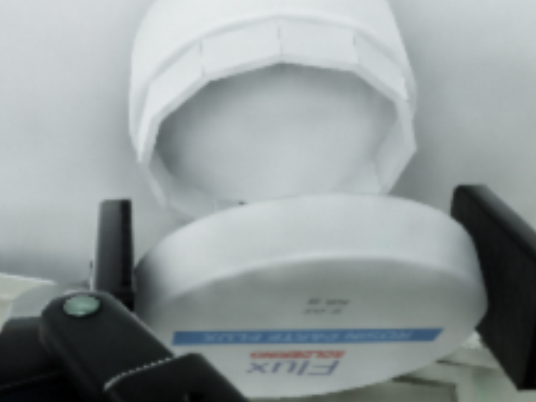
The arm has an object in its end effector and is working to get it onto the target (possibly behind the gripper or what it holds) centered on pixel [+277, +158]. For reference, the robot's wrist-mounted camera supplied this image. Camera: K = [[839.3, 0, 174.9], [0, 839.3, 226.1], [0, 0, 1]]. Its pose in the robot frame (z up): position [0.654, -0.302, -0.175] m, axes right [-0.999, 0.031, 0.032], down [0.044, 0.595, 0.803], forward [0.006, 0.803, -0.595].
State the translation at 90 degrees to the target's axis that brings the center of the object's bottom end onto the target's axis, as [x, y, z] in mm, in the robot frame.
[0.8, -0.6, 0.0]
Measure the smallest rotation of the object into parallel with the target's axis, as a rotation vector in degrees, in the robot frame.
[7, 1, 0]
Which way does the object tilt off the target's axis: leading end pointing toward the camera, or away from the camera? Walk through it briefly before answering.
Leading end at (297, 279)
10 mm back along its center line: (304, 328)
If it were straight, that would be at (304, 325)
The difference has a component of 3.2 px away from the camera
At about 2.7 px/mm, that's 3.2 / 2.7 = 1.2 mm
Its tail end leans asin(1.2 / 10) = 7° that way, so its leading end points toward the camera
Final answer: Toward
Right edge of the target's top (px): (417, 138)
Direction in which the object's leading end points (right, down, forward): [-0.06, -0.86, 0.50]
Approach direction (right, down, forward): [-0.03, -0.80, 0.60]
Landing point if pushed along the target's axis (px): (280, 160)
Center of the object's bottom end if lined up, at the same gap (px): (293, 277)
